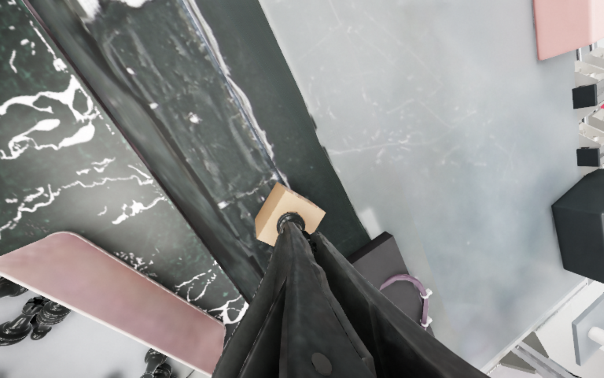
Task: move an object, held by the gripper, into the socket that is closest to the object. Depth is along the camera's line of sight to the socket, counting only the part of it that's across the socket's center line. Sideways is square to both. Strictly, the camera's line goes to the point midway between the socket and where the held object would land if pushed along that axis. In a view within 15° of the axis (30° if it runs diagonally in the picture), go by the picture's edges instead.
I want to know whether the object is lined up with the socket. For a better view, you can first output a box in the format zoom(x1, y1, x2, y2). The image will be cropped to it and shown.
zoom(220, 170, 320, 270)
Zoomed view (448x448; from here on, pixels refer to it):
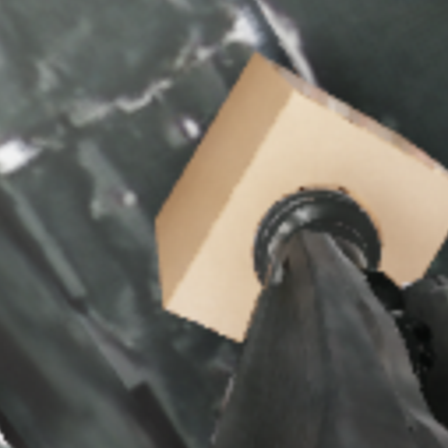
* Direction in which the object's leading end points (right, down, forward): [-0.27, -0.17, 0.95]
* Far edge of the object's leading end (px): (343, 295)
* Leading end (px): (314, 247)
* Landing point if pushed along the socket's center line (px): (293, 211)
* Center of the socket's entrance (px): (318, 248)
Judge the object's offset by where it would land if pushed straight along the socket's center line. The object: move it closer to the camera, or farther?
Farther
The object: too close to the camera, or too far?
Too close
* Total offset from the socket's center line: 8 mm
